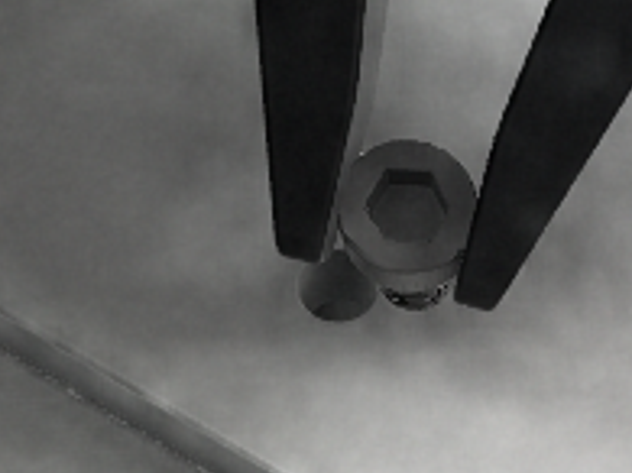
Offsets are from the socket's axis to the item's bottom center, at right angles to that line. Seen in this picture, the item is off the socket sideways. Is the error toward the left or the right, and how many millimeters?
Toward the right, 8.7 mm
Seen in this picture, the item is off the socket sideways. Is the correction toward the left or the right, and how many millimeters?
Toward the left, 8.7 mm
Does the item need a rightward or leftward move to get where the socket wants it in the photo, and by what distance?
Leftward, 8.7 mm
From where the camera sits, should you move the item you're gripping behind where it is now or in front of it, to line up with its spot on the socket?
Behind
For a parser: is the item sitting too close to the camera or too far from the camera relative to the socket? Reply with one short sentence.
It is too close to the camera.
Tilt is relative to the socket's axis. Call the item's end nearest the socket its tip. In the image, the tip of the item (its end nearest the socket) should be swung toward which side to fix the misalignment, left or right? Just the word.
left
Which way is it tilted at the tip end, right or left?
right
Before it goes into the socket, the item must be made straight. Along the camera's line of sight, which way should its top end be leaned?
Away from the camera
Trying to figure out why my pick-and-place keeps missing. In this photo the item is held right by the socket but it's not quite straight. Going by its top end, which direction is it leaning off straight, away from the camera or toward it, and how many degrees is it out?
Toward the camera, 13°
